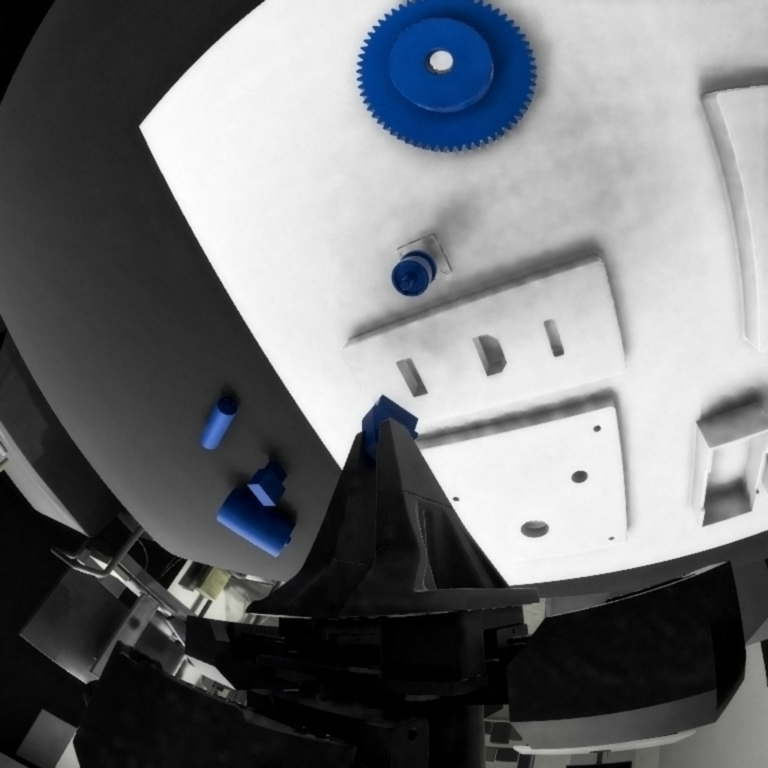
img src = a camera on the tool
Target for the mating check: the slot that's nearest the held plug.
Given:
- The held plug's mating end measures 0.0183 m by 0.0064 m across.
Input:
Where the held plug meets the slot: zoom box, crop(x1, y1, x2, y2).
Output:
crop(370, 330, 490, 450)
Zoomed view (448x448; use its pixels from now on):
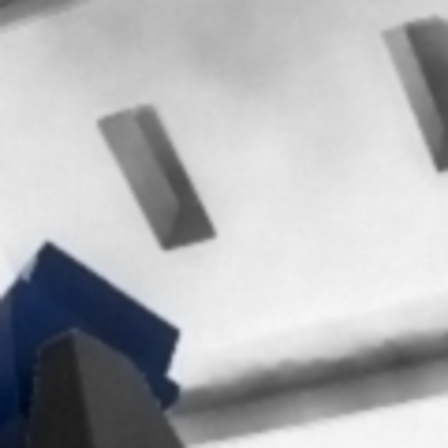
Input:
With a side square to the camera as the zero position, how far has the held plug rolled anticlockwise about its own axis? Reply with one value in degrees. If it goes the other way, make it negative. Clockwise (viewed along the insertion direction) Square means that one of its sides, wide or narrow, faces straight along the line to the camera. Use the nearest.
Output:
-16
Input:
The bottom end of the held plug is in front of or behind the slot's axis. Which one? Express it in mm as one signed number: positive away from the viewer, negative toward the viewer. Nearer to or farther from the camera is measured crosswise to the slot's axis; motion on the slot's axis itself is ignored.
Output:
5.3
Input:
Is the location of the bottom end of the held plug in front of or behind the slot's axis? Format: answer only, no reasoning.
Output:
behind
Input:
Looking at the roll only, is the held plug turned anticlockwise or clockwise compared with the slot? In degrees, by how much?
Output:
30° anticlockwise
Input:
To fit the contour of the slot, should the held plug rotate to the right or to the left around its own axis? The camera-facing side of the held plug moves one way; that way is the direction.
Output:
right
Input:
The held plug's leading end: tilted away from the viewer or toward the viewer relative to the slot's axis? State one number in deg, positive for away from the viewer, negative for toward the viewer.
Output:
0
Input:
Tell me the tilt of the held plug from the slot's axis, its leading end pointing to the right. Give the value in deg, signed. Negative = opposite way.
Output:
-1
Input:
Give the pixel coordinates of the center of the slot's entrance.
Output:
(156, 179)
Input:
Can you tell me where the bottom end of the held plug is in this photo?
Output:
(99, 302)
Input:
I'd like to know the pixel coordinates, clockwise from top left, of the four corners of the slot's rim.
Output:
(94, 119), (150, 102), (217, 237), (162, 251)
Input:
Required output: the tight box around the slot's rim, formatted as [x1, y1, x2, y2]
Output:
[94, 102, 217, 251]
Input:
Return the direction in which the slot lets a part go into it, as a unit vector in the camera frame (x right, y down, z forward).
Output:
[0.29, -0.53, 0.80]
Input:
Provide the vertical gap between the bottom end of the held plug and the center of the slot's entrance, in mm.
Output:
19.1
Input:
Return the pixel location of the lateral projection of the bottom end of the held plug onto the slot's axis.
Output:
(117, 270)
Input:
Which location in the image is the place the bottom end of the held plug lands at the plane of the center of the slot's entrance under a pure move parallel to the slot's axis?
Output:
(140, 210)
